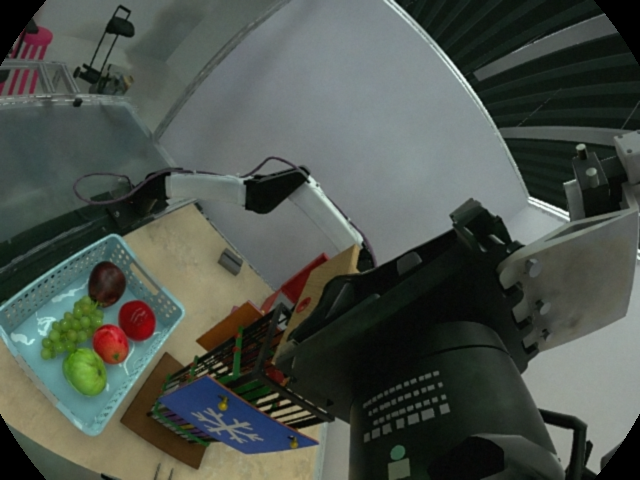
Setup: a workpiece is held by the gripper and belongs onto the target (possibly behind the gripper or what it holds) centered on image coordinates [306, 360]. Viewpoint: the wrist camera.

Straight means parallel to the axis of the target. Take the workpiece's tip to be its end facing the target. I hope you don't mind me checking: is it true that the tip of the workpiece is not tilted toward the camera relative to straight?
Yes
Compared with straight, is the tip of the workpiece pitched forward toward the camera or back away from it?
The tip is pitched back away from the camera.
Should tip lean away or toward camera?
toward
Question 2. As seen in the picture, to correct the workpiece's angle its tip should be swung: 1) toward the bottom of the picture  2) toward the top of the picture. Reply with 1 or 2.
1
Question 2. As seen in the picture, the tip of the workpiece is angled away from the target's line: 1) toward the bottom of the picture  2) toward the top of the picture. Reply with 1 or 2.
2
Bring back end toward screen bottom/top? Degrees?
Toward screen top, 7°
